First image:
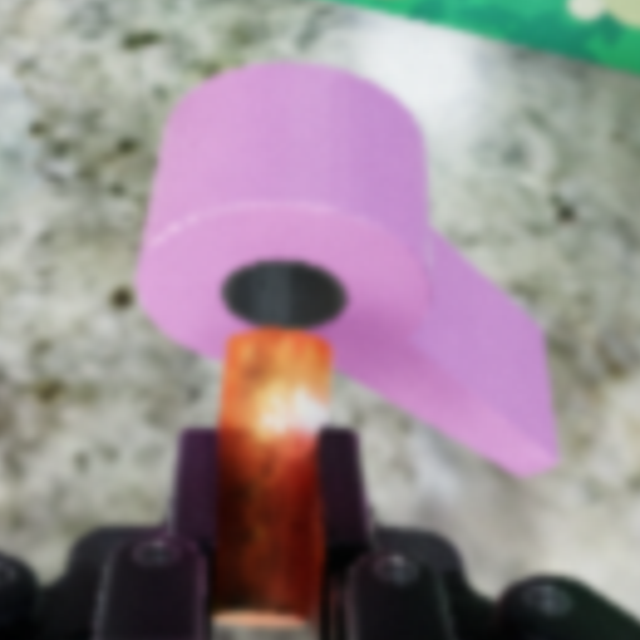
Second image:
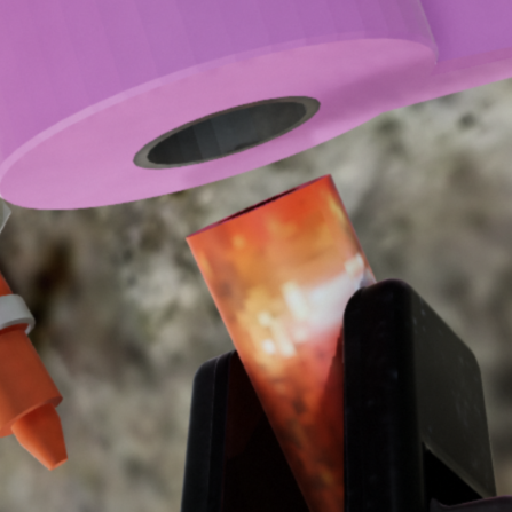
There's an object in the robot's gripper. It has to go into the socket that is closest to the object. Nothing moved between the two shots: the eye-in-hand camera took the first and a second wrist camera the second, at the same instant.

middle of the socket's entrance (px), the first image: (284, 296)
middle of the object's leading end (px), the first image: (279, 348)
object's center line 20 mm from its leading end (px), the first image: (270, 472)
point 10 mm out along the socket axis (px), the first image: (280, 347)
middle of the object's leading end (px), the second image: (258, 205)
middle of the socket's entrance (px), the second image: (228, 134)
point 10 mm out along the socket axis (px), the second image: (254, 213)
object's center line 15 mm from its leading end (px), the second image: (309, 319)
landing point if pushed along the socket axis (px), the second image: (235, 135)
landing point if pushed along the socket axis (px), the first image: (282, 302)
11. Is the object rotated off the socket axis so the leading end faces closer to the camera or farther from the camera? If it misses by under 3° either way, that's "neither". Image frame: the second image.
closer
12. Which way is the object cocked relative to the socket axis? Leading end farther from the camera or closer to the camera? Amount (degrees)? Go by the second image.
10° closer
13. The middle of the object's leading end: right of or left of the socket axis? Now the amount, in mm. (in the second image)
0.8 mm right
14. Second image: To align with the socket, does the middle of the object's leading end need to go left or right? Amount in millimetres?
0.8 mm left
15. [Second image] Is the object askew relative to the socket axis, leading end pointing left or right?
left
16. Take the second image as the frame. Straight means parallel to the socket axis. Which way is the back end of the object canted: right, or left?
It's canted right.
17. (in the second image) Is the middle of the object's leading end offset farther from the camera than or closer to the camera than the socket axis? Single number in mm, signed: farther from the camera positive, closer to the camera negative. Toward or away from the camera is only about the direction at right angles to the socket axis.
1.8
